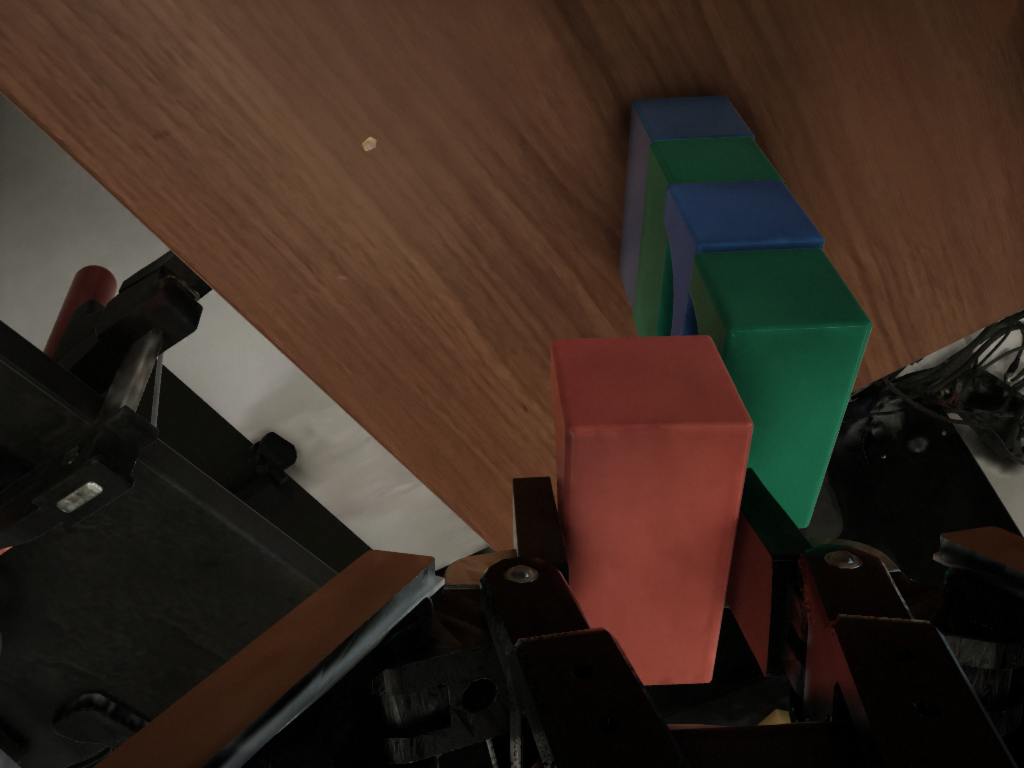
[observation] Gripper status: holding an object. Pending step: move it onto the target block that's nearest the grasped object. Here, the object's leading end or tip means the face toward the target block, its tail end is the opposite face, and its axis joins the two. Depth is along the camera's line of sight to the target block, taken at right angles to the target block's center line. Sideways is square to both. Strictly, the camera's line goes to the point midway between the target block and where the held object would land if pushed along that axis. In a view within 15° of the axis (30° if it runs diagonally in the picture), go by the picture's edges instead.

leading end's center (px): [621, 467]
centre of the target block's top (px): [773, 441]
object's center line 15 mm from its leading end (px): [633, 516]
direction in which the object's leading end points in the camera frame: [-0.04, -0.52, 0.85]
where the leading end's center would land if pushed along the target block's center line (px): [614, 436]

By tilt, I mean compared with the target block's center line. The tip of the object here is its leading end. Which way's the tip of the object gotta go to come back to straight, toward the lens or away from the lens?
Toward

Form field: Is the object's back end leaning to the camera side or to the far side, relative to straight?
The back end leans 8° to the camera side.

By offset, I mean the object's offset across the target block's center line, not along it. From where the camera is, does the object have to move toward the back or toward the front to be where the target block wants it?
back

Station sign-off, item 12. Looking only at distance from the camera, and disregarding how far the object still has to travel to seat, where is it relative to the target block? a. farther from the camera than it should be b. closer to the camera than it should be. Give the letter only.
b

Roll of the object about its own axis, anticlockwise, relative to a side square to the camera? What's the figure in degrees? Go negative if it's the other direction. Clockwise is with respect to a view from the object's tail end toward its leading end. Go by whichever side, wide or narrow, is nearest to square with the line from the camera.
-14
